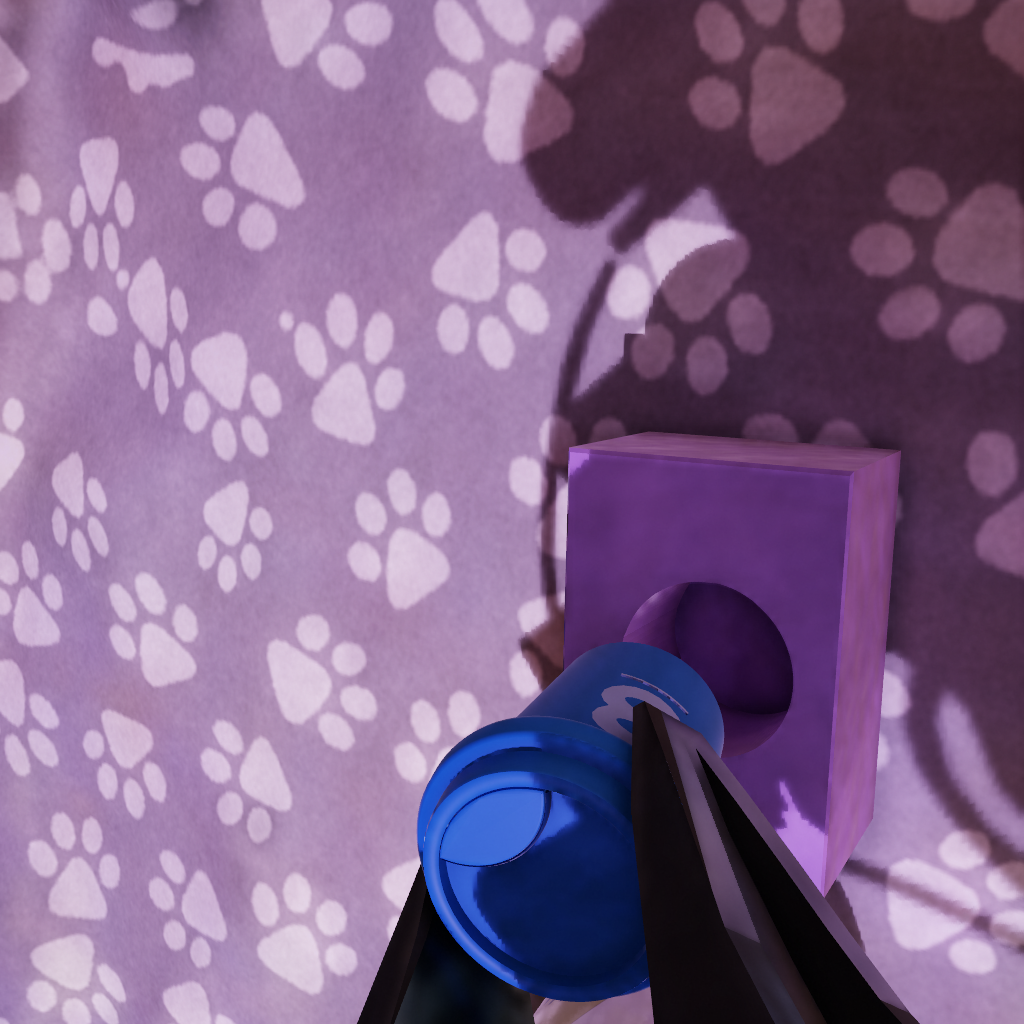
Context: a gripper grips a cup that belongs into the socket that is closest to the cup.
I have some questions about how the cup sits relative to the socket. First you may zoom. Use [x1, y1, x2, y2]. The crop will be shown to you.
[350, 424, 950, 1024]
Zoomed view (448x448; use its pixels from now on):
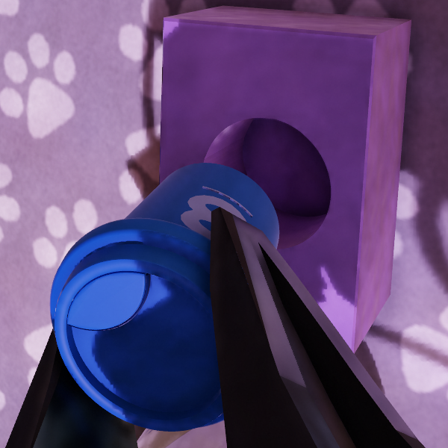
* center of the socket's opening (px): [263, 183]
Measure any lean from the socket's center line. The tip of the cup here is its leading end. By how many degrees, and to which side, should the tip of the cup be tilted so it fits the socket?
9° to the right
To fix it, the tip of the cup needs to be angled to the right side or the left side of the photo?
It needs to be angled to the right side.
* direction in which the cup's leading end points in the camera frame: [0.36, -0.30, 0.88]
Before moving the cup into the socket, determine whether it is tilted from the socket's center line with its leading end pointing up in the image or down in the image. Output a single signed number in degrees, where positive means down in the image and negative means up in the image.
-9
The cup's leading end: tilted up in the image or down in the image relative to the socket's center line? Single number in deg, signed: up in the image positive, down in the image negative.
+9
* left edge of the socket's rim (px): [202, 173]
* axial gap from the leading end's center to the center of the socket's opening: 32.5 mm
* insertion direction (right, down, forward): [0.50, -0.14, 0.85]
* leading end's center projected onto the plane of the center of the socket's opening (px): [270, 179]
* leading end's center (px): [215, 219]
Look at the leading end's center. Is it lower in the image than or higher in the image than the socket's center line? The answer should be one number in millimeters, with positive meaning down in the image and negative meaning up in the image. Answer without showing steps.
-1.2
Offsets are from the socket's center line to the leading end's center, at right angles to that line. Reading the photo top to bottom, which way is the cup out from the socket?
Toward the top
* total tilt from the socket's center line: 12°
